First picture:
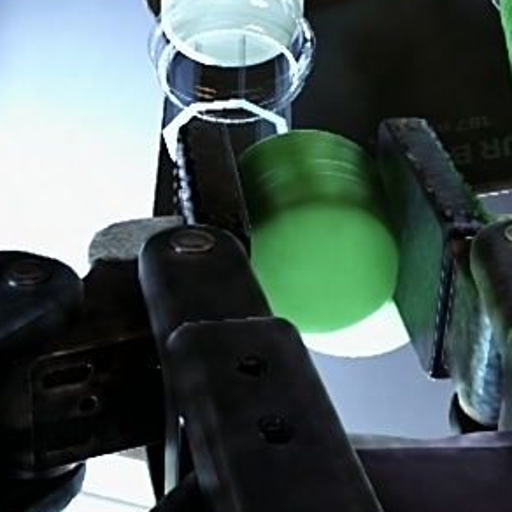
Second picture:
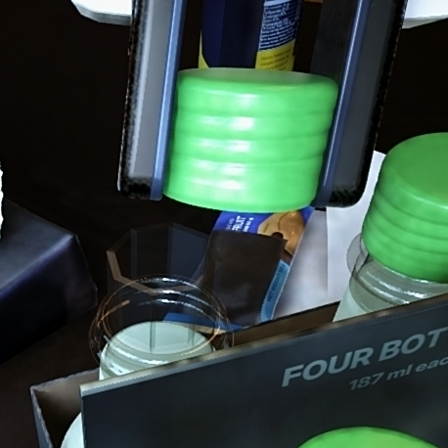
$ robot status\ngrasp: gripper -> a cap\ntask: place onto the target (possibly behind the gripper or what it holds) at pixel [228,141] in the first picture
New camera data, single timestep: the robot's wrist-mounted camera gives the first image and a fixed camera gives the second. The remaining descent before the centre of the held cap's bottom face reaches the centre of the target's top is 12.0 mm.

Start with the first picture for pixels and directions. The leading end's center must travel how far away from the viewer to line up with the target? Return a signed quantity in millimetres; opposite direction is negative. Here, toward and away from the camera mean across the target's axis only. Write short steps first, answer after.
The first picture: leading end at [298, 199], target at [228, 141]
The second picture: leading end at [233, 192], target at [163, 256]
Let g be the gap along the axis, d the offset away from the first picture's camera, and s the offset to the right in the first picture
s ≈ 10.8 mm
In the first picture it looks 8.5 mm out along the axis: 0.77 g + 0.63 d - 0.02 s = 8.5
In the second picture it looks 10.6 mm out along the axis: 0.77 g - 0.63 d + 0.06 s = 10.6
Solving: g = 12.1 mm, d = -1.0 mm
Answer: 1.0
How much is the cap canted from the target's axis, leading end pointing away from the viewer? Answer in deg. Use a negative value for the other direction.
20
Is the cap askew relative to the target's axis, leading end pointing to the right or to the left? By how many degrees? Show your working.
Leading end at [298, 199]
10 mm back along its center line: [308, 238]
If it were straight, that would be at [300, 255]
The difference has a component of 7.9 px to the right
At about 7.0 px/mm, that's 7.9 / 7.0 = 1.1 mm
Its tail end leans asin(1.1 / 10) = 6° that way, so its leading end points to the left
Answer: Left, 6 deg
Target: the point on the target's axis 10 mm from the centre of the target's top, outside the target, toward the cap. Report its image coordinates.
[227, 192]
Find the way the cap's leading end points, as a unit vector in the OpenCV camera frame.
[-0.05, -0.52, 0.85]
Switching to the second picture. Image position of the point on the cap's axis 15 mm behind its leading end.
[250, 94]
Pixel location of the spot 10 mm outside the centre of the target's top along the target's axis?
[165, 209]
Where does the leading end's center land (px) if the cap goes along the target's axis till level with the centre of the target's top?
[225, 250]
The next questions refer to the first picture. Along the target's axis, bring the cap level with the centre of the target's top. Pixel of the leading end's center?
[297, 137]
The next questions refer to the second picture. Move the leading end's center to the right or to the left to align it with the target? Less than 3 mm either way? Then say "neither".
Left
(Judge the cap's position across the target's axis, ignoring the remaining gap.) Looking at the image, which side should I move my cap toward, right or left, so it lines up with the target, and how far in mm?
Left, 10.6 mm
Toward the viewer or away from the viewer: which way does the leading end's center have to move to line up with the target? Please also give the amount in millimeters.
Toward, 2.6 mm
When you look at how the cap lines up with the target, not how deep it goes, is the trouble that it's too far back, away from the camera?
Yes
